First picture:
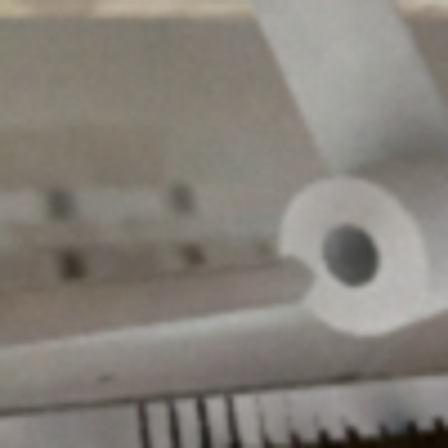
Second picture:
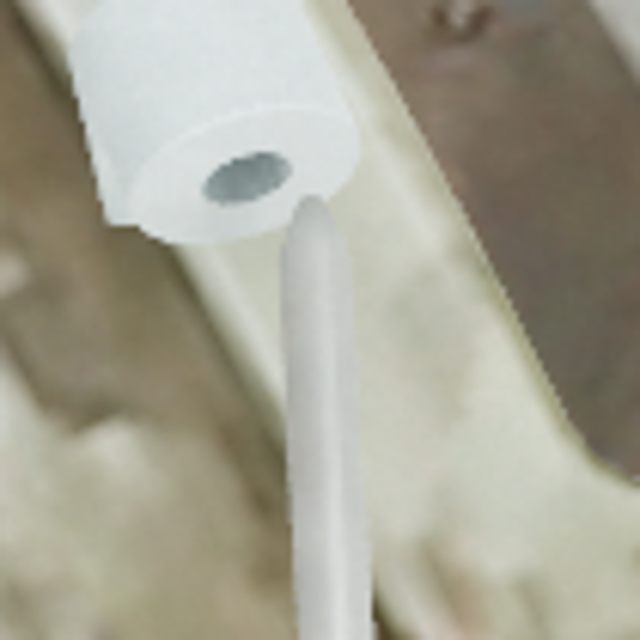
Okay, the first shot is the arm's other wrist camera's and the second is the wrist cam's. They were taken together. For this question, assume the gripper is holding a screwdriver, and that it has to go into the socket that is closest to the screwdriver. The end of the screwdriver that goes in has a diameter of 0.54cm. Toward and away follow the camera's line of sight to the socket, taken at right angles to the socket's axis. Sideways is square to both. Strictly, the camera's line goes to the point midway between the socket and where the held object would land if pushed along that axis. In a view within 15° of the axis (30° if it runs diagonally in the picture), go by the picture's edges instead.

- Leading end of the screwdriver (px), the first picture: (309,277)
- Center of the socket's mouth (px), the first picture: (350,255)
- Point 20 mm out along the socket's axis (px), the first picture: (247,292)
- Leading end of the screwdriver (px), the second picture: (310,195)
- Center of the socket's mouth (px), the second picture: (246,179)
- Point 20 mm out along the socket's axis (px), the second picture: (328,378)
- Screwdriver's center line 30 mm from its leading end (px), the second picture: (328,532)
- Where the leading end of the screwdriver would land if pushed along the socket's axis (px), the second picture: (297,165)
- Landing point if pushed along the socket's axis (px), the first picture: (325,271)

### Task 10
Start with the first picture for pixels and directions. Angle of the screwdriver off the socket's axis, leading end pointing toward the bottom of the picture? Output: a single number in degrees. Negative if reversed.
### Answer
5

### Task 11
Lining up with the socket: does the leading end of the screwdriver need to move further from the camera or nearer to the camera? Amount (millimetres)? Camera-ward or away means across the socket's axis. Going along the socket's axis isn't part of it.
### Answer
Nearer, 4 mm

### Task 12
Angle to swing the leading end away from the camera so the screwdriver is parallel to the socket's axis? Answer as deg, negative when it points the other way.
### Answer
-15
